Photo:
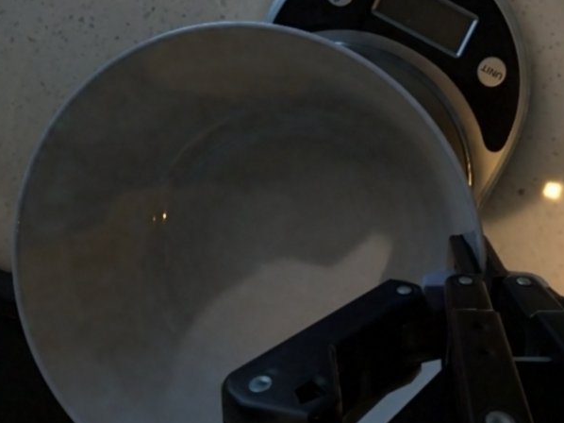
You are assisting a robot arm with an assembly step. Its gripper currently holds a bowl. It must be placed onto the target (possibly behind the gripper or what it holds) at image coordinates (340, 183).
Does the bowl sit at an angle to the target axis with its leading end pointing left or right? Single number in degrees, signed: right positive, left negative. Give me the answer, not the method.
1.5
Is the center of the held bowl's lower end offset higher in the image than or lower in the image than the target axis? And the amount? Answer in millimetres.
30.0 mm lower
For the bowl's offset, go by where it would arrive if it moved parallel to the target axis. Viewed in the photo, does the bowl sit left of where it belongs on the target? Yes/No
Yes
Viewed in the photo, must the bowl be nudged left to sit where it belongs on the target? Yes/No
No
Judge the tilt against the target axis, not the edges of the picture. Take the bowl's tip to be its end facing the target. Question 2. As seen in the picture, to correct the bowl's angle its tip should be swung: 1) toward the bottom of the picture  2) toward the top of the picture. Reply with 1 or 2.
2
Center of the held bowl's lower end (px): (297, 246)
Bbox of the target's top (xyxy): [211, 42, 473, 304]
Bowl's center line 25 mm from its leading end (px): (280, 254)
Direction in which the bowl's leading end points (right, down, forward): [0.09, -0.07, 0.99]
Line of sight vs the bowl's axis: 20.2°
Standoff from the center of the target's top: 17.7 mm
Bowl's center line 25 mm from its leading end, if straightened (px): (281, 264)
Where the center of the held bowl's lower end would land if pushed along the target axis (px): (306, 236)
